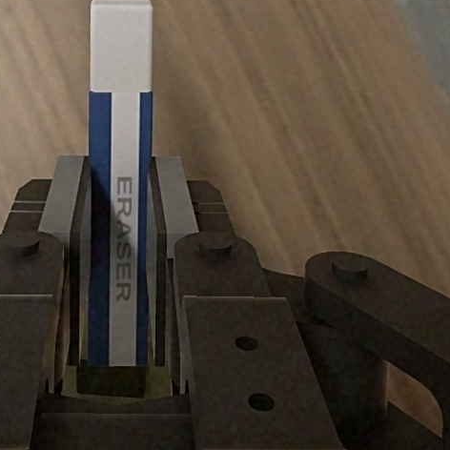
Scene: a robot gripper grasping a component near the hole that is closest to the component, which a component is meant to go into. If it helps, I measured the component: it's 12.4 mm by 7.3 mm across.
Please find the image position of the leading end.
(117, 355)
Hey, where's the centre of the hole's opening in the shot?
(113, 378)
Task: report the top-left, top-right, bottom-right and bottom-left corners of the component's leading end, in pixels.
(88, 344), (146, 344), (148, 367), (87, 367)
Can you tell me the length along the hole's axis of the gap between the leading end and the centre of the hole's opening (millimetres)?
3.8 mm
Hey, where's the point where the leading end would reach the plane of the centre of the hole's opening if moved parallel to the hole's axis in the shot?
(115, 372)
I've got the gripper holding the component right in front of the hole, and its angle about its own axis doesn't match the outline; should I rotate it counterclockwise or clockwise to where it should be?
Rotate it 2° counterclockwise.
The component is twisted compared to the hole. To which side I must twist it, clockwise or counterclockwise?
Counterclockwise
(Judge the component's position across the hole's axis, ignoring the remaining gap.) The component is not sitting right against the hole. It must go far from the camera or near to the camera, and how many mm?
Near to the camera, by 1.9 mm.
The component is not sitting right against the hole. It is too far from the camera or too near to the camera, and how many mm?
Too far from the camera, by 1.9 mm.
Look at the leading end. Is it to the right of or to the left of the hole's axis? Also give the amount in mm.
right, 0.1 mm
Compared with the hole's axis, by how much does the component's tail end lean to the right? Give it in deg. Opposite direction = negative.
-7
